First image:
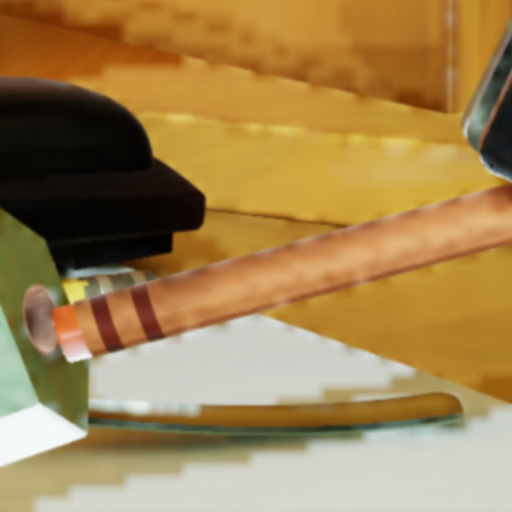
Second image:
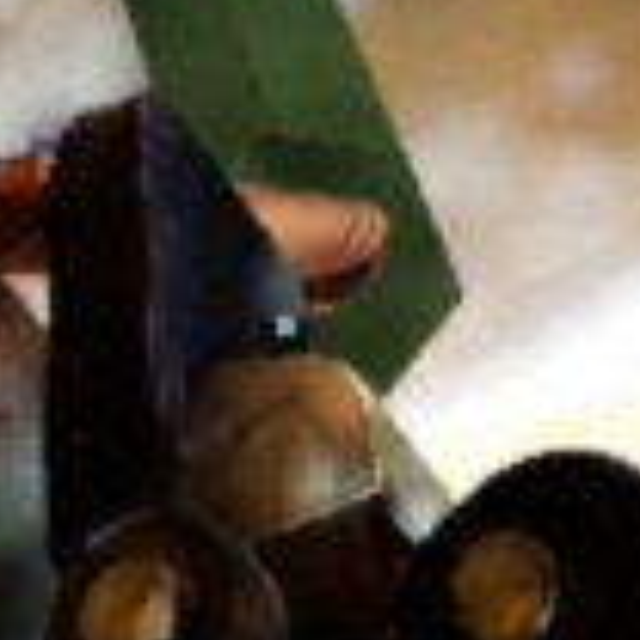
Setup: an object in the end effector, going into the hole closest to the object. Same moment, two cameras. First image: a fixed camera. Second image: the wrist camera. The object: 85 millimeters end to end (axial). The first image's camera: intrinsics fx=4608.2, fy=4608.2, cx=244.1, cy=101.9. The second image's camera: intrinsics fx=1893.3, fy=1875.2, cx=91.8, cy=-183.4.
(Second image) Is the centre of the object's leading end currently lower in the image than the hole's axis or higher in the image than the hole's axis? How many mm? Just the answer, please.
3 mm higher
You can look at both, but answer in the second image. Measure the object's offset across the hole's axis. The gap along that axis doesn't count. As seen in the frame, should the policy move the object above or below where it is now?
Below
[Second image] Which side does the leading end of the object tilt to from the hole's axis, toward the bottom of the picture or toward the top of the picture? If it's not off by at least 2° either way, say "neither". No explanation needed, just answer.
neither
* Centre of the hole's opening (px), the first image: (42, 319)
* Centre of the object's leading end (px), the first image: (57, 336)
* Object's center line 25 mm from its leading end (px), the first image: (259, 281)
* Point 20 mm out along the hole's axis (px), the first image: (193, 265)
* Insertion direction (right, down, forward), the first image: [-0.91, 0.33, 0.25]
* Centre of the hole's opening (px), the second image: (314, 270)
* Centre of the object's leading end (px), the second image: (334, 238)
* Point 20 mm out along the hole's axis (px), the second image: (301, 272)
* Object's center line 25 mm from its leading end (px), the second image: (245, 232)
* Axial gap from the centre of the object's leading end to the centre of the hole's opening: 2 mm
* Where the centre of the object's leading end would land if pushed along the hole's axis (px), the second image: (336, 239)
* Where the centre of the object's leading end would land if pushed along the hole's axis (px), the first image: (42, 342)
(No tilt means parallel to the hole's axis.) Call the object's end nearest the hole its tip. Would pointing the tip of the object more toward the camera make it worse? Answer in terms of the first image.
Yes
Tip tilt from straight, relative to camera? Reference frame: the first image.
15° toward the camera.
